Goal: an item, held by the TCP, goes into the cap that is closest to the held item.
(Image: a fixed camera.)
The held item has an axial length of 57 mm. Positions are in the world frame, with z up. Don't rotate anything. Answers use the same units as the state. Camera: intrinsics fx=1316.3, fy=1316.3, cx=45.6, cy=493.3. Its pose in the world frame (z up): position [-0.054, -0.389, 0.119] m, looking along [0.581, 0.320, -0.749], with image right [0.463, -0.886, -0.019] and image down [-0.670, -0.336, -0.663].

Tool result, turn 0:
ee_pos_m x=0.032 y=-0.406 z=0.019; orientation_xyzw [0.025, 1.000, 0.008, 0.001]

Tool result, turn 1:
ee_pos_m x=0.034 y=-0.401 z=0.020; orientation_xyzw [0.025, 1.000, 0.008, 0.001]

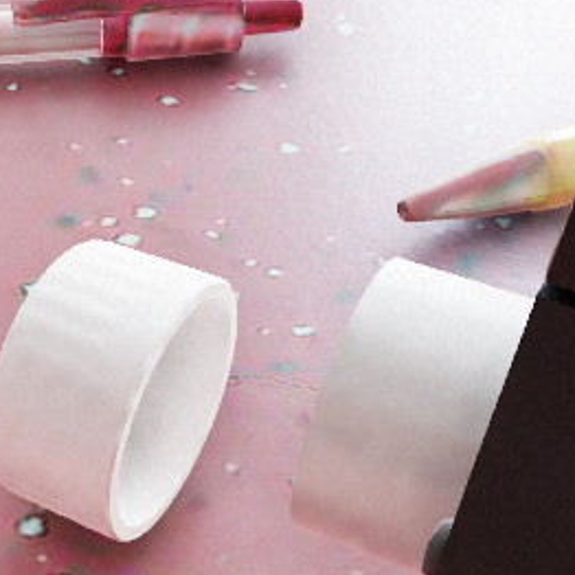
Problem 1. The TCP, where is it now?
x=0.034 y=-0.401 z=0.020

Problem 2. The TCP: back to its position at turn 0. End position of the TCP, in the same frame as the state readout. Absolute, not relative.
x=0.032 y=-0.406 z=0.019

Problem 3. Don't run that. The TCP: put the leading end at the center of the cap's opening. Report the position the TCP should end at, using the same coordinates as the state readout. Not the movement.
x=0.039 y=-0.382 z=0.004
